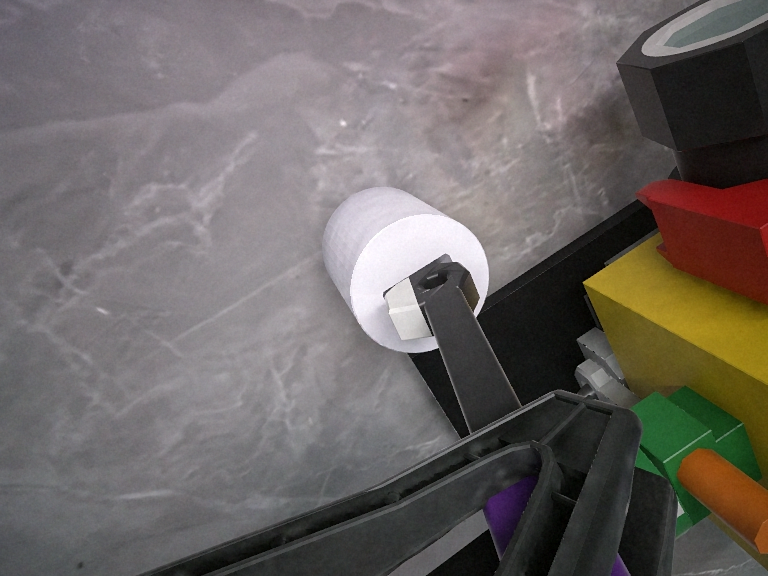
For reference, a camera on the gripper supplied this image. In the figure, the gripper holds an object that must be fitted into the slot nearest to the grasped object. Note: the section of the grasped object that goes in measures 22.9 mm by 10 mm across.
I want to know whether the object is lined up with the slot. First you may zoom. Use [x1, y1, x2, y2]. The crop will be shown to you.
[230, 150, 630, 550]
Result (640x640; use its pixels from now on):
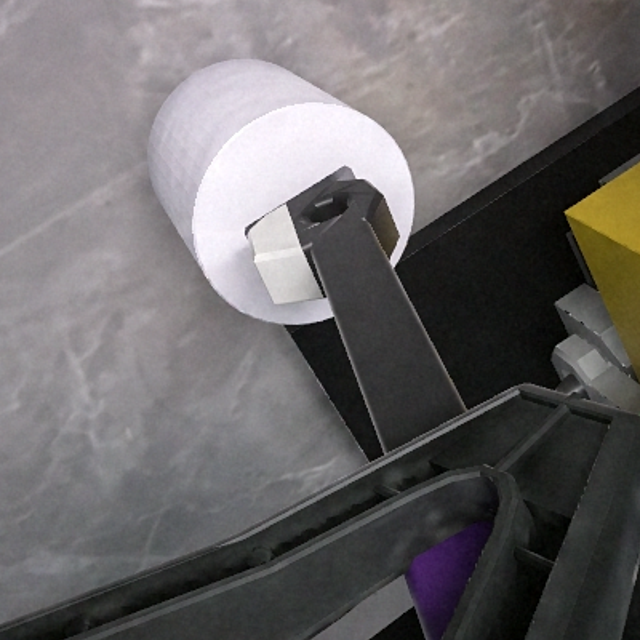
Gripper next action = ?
Tilt the object's back end 9° right and 5° toward the top of the picture, pivoting on its leading end. Turn it 5° counterclockwise, as seen from its back end. Shift the object 4.3 mm right and 6.4 mm toward the bottom of the picture. Then slide it straight in.
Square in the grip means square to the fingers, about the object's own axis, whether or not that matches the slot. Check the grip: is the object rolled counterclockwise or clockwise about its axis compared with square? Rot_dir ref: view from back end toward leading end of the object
clockwise
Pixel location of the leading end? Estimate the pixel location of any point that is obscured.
x=315, y=215
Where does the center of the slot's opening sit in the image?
x=307, y=218
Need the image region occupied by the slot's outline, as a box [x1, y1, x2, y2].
[241, 163, 371, 273]
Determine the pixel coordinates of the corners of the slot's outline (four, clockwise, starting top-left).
x=241, y=229, x=348, y=163, x=371, y=208, x=267, y=273
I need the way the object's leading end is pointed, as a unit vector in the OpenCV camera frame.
[-0.10, -0.41, 0.91]
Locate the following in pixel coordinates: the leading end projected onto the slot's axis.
x=338, y=248
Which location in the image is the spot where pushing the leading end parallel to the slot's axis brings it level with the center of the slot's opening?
x=286, y=187
